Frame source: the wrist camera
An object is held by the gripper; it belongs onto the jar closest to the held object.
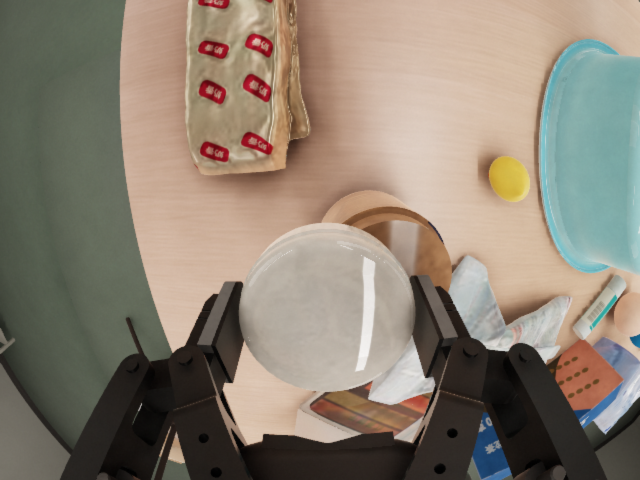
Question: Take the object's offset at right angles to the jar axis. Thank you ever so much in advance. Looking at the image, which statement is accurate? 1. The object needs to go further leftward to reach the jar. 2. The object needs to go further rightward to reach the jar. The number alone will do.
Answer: 2
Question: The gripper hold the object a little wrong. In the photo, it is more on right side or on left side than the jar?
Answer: Left side
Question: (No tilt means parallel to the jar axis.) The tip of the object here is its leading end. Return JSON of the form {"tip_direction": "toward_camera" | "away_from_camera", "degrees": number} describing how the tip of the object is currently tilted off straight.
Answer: {"tip_direction": "away_from_camera", "degrees": 6}
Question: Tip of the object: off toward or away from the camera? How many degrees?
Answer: Away, 6°
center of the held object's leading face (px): (327, 301)
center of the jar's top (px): (390, 285)
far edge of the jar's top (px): (400, 336)
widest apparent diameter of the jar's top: 132 px
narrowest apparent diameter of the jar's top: 113 px
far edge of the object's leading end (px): (346, 361)
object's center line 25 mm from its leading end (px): (327, 330)
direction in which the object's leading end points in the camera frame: [0.02, -0.22, 0.98]
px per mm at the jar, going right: 2.1
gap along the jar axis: 5.3 mm
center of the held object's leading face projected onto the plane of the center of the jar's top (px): (326, 295)
